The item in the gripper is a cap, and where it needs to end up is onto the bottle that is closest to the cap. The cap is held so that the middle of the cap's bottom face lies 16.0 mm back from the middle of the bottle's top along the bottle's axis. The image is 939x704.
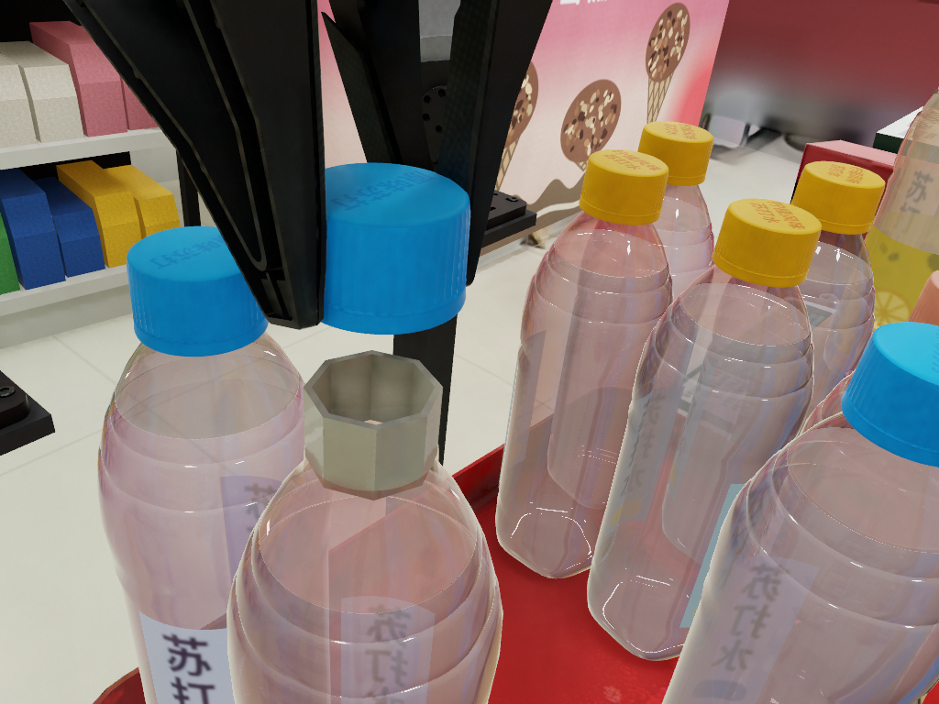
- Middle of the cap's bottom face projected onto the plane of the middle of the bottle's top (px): (378, 364)
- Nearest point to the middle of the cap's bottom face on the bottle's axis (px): (376, 311)
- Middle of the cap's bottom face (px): (380, 291)
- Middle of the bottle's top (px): (374, 386)
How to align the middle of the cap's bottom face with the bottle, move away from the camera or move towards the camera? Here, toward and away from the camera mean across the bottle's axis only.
Towards
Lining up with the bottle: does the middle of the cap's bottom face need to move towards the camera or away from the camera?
Towards
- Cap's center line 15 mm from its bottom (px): (382, 214)
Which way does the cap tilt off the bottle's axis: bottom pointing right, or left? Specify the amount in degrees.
0°
